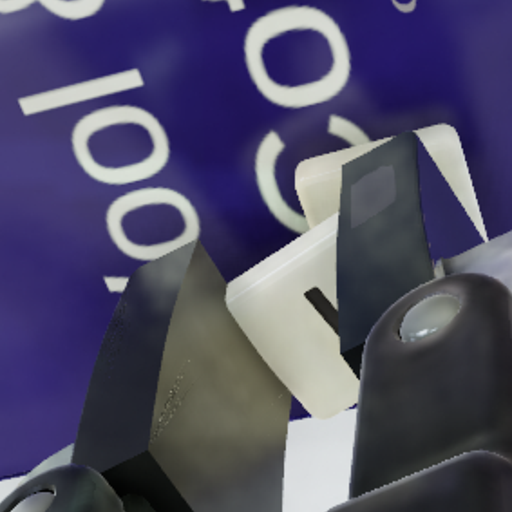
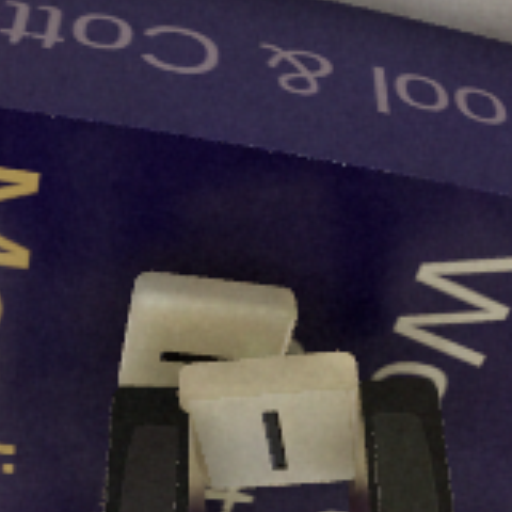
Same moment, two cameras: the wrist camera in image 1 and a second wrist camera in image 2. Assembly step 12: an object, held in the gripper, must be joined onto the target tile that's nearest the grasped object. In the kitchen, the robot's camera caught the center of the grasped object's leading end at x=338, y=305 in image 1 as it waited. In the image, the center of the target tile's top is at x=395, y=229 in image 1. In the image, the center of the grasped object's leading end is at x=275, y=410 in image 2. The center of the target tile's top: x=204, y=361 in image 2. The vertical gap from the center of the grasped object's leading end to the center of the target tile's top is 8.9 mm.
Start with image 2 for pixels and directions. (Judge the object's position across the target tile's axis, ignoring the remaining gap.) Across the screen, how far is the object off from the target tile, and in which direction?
7.9 mm to the right
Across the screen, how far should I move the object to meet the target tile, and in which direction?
7.9 mm to the left
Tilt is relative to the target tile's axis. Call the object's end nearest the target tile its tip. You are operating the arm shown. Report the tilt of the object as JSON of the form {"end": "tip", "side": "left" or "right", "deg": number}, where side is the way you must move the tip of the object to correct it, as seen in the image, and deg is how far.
{"end": "tip", "side": "left", "deg": 3}
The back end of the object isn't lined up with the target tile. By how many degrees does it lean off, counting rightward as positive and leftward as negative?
-3°
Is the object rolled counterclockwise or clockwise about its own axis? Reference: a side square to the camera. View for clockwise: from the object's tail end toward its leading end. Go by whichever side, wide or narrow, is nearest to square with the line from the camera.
counterclockwise
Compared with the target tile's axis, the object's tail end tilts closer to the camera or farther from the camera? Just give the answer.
farther
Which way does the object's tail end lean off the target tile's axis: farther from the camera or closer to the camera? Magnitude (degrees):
4 deg farther
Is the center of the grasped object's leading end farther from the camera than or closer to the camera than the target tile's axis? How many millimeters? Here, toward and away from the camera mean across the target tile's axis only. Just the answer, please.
0.5 mm closer
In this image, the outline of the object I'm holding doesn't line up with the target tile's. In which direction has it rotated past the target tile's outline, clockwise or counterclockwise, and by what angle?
Counterclockwise, 19°.
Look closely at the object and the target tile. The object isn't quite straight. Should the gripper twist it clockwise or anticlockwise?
clockwise
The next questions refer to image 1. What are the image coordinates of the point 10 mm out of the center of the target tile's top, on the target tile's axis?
x=399, y=278
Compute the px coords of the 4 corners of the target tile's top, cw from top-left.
x=289, y=180, x=457, y=136, x=497, y=276, x=339, y=314
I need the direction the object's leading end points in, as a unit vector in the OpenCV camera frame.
[0.02, -0.42, 0.91]
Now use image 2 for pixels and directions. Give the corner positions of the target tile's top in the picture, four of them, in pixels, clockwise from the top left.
x=135, y=292, x=301, y=312, x=266, y=421, x=116, y=407
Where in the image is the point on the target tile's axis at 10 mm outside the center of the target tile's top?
x=206, y=424
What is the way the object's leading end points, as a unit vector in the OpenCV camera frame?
[-0.04, -0.77, 0.63]
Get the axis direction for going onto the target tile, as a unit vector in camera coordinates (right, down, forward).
[-0.09, -0.73, 0.68]
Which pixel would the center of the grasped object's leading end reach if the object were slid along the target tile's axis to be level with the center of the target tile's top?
x=270, y=354
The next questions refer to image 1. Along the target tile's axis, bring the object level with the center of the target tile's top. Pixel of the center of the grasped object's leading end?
x=338, y=261
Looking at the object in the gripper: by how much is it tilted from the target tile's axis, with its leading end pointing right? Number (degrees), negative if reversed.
-1
